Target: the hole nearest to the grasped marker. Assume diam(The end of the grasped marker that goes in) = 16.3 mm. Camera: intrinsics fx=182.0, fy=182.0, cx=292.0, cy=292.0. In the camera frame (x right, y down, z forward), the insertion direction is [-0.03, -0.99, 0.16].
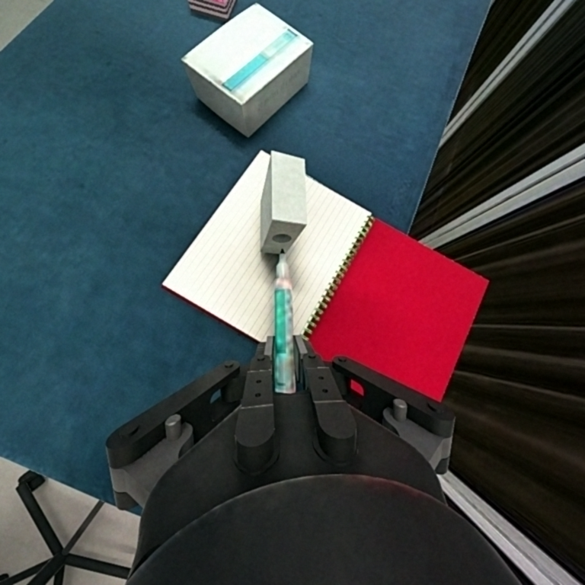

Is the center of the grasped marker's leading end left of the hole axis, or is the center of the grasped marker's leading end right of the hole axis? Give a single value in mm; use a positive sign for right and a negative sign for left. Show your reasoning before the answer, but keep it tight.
Leading end at [282, 248], hole at [281, 238]
Gap along the axis ≈ 6.9 mm
Pushed straight in, it lands at [282, 242]
Its miss has a component of 0.3 px right
Scale that way ≈ 1.03 px/mm
Offset = 0.3 / 1.03 = 0.3 mm
=> 0.3
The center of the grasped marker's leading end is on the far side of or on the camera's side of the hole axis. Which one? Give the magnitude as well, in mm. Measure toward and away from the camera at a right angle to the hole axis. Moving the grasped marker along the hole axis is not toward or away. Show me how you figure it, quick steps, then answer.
Leading end at [282, 248], hole at [281, 238]
Gap along the axis ≈ 6.9 mm
Pushed straight in, it lands at [282, 242]
Its miss has a component of 3.7 px away from the camera
Scale that way ≈ 0.46 px/mm
Offset = 3.7 / 0.46 = 8.0 mm
=> Far side, 8.0 mm
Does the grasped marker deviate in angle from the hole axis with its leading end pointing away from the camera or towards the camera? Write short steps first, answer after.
If it were straight, the grasped marker would be seen about 67° from end-on
It's seen about 64° from end-on
Its rear end leans 67 - 64 = 3° towards the camera, so its leading end points away from the camera
=> Away
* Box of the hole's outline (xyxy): [272, 233, 291, 242]
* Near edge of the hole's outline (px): [281, 233]
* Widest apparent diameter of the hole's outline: 19 px
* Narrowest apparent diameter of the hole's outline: 9 px
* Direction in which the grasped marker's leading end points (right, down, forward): [-0.03, -0.98, 0.21]
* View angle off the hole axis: 64°
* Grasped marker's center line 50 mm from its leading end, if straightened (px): [283, 299]
